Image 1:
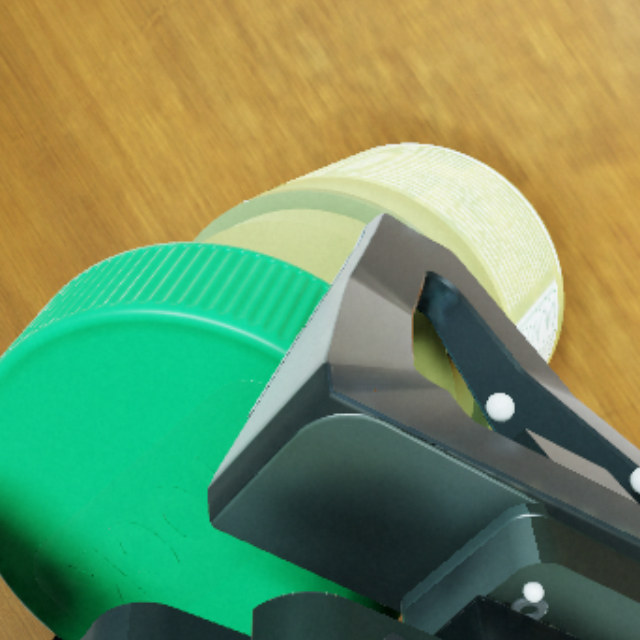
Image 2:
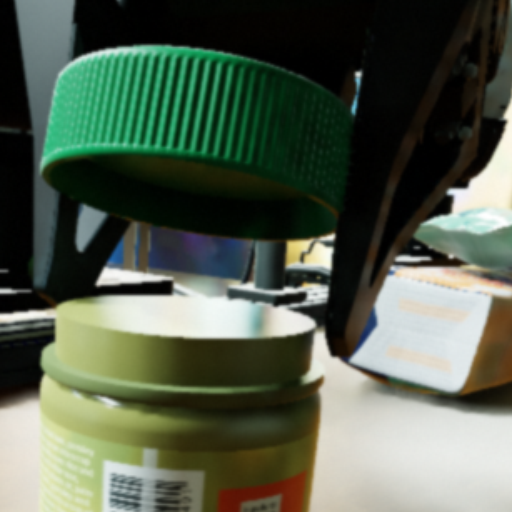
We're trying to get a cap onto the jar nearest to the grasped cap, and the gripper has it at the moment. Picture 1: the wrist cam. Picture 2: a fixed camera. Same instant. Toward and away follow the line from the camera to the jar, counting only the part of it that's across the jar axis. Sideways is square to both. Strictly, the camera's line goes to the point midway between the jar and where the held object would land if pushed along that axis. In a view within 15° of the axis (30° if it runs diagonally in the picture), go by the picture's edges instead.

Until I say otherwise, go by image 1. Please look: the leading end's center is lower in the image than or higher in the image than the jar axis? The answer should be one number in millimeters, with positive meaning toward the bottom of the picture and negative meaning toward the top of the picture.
-0.3
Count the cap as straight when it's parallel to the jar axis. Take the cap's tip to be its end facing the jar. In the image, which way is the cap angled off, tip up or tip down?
Tip up
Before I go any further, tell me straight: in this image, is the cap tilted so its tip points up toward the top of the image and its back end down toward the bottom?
Yes
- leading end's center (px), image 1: (221, 441)
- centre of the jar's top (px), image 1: (290, 389)
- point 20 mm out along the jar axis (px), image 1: (235, 432)
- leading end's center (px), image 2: (192, 204)
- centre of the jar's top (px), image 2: (185, 313)
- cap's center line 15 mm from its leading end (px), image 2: (204, 135)
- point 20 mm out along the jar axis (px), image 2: (191, 223)
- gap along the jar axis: 24.0 mm
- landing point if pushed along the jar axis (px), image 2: (185, 313)
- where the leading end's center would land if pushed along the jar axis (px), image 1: (289, 388)
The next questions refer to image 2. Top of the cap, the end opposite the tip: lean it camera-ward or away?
Camera-ward
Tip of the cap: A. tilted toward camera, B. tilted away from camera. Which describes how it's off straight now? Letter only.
A
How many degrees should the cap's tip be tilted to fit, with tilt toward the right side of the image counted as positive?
6°
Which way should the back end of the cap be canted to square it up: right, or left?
It should be canted left.
